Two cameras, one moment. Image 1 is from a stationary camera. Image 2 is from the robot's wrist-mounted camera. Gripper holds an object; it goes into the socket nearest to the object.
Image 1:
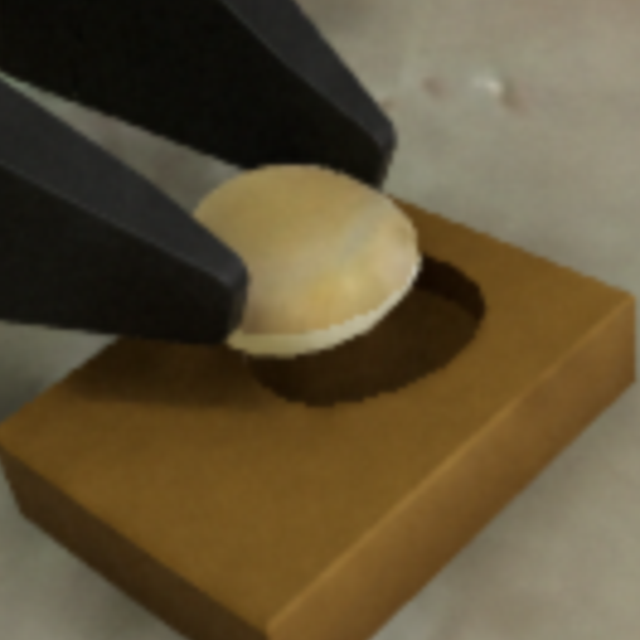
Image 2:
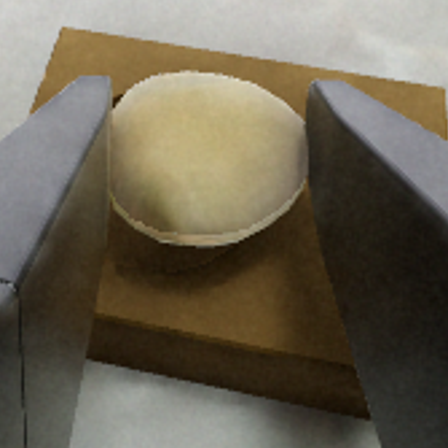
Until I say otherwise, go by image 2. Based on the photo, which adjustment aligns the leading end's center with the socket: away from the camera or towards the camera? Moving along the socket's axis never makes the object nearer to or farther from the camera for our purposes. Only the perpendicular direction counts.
away
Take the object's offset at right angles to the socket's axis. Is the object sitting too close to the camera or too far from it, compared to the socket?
Too close
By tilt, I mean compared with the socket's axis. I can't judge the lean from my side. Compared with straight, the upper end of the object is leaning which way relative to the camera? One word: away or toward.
away
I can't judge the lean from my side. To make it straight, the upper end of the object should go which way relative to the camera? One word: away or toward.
toward
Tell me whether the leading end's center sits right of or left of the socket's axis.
right
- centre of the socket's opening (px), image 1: [354, 317]
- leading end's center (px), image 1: [296, 285]
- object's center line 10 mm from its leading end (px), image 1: [294, 216]
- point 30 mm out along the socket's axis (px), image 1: [322, 96]
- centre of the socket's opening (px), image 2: [168, 173]
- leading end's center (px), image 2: [201, 174]
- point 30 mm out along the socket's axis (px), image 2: [178, 27]
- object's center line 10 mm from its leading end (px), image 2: [206, 120]
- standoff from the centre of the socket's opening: 6.5 mm
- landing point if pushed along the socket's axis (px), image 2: [198, 201]
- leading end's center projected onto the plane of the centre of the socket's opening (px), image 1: [304, 328]
